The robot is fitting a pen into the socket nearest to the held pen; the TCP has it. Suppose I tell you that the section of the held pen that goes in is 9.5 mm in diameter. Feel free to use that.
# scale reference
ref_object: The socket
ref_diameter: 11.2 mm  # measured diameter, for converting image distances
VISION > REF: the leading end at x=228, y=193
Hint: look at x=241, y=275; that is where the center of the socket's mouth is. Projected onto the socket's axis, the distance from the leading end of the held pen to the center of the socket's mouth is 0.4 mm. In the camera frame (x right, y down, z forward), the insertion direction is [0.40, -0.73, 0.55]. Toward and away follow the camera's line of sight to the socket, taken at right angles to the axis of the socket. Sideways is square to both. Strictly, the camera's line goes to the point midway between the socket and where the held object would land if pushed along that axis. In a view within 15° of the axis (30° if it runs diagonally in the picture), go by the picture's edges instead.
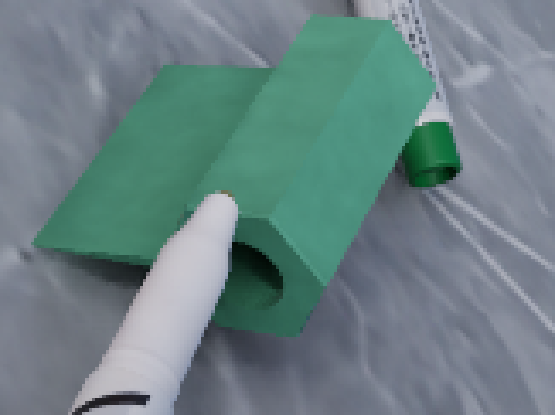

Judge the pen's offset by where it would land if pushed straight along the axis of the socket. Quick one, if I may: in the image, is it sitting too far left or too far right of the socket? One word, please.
left
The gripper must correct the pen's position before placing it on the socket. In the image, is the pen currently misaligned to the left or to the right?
To the left
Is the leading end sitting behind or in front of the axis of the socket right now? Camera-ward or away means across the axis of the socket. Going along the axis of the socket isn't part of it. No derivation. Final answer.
in front
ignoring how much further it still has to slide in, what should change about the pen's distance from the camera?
make it farther
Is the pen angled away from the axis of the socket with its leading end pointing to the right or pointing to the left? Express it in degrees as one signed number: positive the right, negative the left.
-5
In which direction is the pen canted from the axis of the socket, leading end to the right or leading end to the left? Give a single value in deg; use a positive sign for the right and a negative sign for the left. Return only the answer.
-5
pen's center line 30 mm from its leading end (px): x=137, y=382
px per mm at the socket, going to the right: 8.1
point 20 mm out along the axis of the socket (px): x=174, y=388
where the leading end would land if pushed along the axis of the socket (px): x=229, y=190
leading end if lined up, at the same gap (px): x=240, y=277
